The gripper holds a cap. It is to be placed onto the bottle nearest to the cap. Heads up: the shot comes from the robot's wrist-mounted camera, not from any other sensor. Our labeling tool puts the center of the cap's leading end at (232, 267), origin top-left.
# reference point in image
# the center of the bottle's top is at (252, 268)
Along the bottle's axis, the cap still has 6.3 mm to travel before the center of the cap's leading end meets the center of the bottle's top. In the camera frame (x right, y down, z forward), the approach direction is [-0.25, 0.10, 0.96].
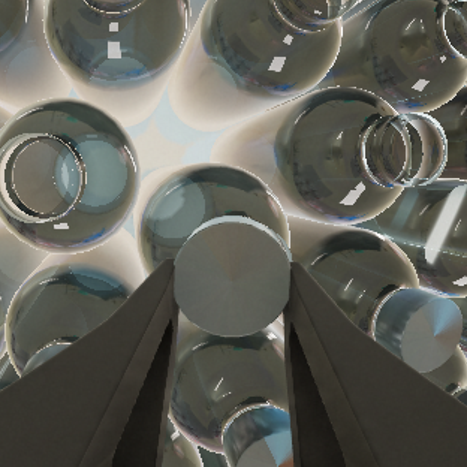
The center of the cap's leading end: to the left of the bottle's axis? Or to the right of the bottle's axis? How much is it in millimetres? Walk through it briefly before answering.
Leading end at (232, 267), bottle at (252, 268)
Gap along the axis ≈ 6.3 mm
Pushed straight on, it lands at (227, 262)
Its miss has a component of 25.4 px to the left
Scale that way ≈ 3.46 px/mm
Offset = 25.4 / 3.46 = 7.3 mm
So: 7.3 mm left

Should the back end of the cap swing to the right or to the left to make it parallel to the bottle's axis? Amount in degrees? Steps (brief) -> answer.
Leading end at (232, 267)
10 mm back along its center line: (232, 275)
If it were straight, that would be at (241, 275)
The difference has a component of 9.3 px to the left
At about 4.0 px/mm, that's 9.3 / 4.0 = 2.3 mm
Its back end leans asin(2.3 / 10) = 13° that way, so its leading end points to the right
So: 13° right

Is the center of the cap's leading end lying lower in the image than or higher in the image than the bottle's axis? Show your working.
Leading end at (232, 267), bottle at (252, 268)
Gap along the axis ≈ 6.3 mm
Pushed straight on, it lands at (227, 262)
Its miss has a component of 6.8 px toward the top of the picture
Scale that way ≈ 3.43 px/mm
Offset = 6.8 / 3.43 = 2.0 mm
So: higher

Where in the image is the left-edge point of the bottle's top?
(209, 270)

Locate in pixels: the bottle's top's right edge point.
(293, 265)

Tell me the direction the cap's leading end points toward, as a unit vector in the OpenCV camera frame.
[-0.02, 0.12, 0.99]
